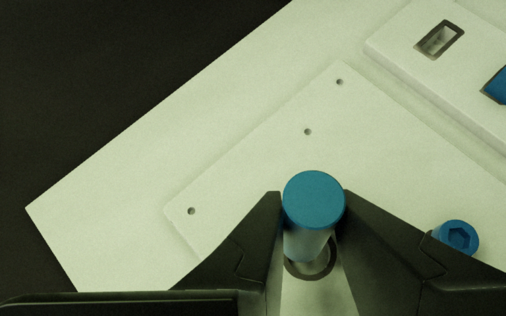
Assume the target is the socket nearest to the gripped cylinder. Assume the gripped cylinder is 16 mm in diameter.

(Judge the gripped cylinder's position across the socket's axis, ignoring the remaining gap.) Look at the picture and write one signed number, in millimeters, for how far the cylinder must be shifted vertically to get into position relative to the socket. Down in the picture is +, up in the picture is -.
+3 mm
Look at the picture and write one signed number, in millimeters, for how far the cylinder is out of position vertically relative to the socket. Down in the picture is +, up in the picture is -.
-3 mm
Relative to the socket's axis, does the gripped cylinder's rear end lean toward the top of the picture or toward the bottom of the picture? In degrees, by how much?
up, 3 deg
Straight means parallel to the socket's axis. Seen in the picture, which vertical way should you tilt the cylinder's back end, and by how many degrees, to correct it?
Down, 3°
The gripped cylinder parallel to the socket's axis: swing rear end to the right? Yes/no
no
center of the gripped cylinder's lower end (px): [301, 241]
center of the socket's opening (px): [308, 252]
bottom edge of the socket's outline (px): [309, 275]
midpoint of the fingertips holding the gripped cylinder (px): [301, 206]
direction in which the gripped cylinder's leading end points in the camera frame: [0.05, 0.43, 0.90]
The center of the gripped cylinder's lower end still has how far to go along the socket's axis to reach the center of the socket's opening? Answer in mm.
Unclear from nearly end-on: probably 0 to 12 mm. A side view would settle it.
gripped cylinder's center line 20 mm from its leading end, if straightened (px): [303, 231]
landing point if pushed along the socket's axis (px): [300, 244]
